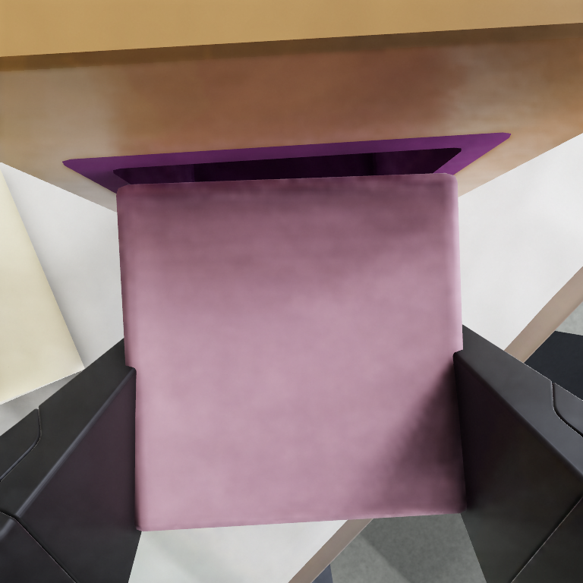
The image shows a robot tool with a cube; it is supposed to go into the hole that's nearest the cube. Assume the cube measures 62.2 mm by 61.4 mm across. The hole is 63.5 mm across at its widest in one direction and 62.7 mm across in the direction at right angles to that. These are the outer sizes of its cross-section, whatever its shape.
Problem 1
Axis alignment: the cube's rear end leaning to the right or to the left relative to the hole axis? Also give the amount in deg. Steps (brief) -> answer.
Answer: Leading end at (286, 210)
50 mm back along its center line: (294, 402)
If it were straight, that would be at (299, 402)
The difference has a component of 4.5 px to the left
At about 3.84 px/mm, that's 4.5 / 3.84 = 1.2 mm
Its rear end leans asin(1.2 / 50) = 1° that way, so its leading end points to the right
=> 1° left

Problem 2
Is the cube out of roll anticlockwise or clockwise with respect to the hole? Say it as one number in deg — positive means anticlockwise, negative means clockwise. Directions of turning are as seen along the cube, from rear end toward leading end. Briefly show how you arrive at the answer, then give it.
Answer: Across its leading end, its midline runs from (167, 214) to (403, 205)
Matched to the hole, that would run from (168, 214) to (403, 205)
So it's rolled about 1° clockwise
=> -1

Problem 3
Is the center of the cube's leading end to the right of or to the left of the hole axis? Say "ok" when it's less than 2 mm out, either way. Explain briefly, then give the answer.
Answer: Leading end at (286, 210), hole at (287, 200)
Gap along the axis ≈ 2.7 mm
Pushed straight in, it lands at (285, 199)
Its miss has a component of 1.9 px to the left
Scale that way ≈ 3.86 px/mm
Offset = 1.9 / 3.86 = 0.5 mm
=> ok

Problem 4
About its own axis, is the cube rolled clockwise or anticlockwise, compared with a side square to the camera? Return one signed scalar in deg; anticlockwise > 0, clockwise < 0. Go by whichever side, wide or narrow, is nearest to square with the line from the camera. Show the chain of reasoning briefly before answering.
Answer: Across its leading end, its midline runs from (167, 214) to (403, 205)
Square to the camera, that would run from (168, 215) to (404, 205)
So it's rolled about 1° clockwise
=> -1
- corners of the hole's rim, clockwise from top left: (107, 169), (466, 146), (377, 215), (196, 227)
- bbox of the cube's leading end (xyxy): [112, 169, 460, 231]
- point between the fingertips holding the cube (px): (289, 321)
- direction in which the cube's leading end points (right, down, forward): [-0.04, -1.00, -0.03]
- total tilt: 1°
